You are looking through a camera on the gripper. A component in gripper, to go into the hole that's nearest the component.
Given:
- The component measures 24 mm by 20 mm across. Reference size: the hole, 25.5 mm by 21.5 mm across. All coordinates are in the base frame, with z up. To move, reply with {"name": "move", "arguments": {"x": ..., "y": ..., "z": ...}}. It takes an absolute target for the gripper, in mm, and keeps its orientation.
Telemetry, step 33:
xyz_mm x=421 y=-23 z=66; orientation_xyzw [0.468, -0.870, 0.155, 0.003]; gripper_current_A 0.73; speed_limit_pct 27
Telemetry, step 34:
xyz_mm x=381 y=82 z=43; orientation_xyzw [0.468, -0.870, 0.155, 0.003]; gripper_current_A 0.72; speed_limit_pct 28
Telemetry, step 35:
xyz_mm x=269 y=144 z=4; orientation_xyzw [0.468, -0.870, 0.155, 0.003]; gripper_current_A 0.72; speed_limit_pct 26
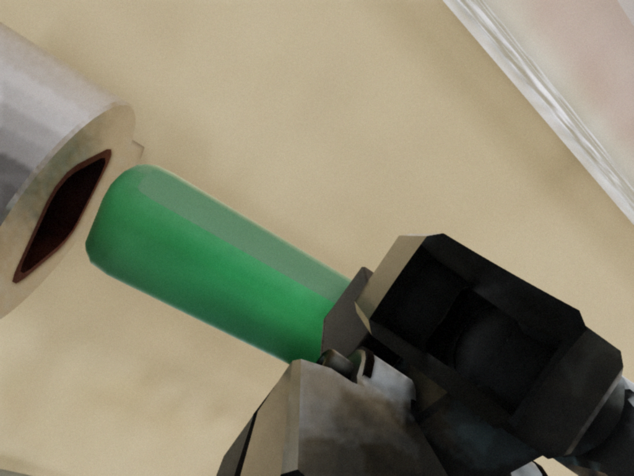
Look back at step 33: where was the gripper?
x=421 y=-23 z=66
